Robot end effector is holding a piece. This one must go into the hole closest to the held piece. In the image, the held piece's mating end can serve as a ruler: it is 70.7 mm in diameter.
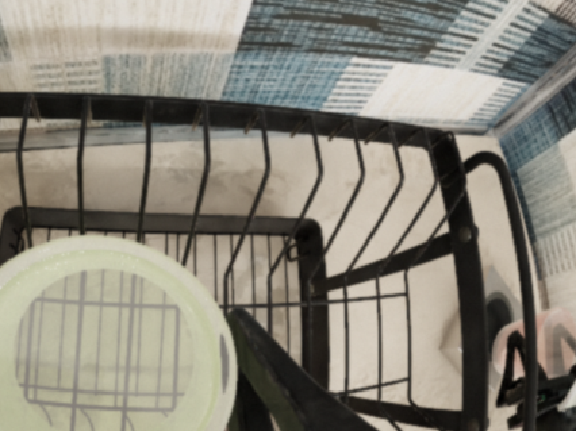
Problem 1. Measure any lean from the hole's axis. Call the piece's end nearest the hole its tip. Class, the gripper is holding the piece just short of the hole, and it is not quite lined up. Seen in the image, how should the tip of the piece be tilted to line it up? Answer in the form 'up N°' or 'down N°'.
down 3.1°
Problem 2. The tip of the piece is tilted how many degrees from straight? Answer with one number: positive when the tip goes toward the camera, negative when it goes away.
-11.6°
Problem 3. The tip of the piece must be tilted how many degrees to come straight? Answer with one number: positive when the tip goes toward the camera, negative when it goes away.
+11.6°
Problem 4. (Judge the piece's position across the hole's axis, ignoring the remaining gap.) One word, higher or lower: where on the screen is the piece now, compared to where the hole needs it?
lower
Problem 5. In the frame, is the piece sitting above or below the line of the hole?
Below
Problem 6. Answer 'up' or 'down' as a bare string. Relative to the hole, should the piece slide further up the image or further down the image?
up
